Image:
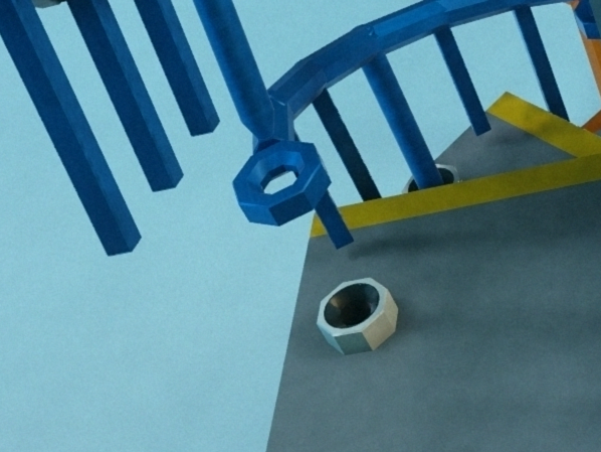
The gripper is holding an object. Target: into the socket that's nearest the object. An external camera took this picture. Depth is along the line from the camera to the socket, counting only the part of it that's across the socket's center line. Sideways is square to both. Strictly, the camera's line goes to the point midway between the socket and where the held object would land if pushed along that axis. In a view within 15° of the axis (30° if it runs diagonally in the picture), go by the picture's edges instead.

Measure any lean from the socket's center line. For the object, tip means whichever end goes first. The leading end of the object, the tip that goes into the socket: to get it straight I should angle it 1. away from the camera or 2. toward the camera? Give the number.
1
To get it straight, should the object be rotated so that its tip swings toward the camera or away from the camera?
Away from the camera
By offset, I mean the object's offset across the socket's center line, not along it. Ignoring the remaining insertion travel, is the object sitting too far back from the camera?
Yes.
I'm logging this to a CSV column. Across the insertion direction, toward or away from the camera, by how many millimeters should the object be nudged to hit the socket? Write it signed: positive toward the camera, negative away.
0.6
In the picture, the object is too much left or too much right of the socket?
Too much right
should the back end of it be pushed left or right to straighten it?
left
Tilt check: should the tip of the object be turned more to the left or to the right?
right
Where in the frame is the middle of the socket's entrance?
[276, 172]
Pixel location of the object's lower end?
[265, 136]
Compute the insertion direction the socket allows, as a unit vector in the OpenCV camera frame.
[0.32, 0.61, 0.72]
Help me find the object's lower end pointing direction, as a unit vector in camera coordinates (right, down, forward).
[0.28, 0.80, 0.53]
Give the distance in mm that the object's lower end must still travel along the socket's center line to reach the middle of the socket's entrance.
6.9 mm
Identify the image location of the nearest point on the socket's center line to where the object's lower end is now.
[258, 143]
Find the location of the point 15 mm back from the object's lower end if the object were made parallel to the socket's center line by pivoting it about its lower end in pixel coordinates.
[226, 67]
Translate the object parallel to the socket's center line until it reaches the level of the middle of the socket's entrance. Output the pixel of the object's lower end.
[282, 166]
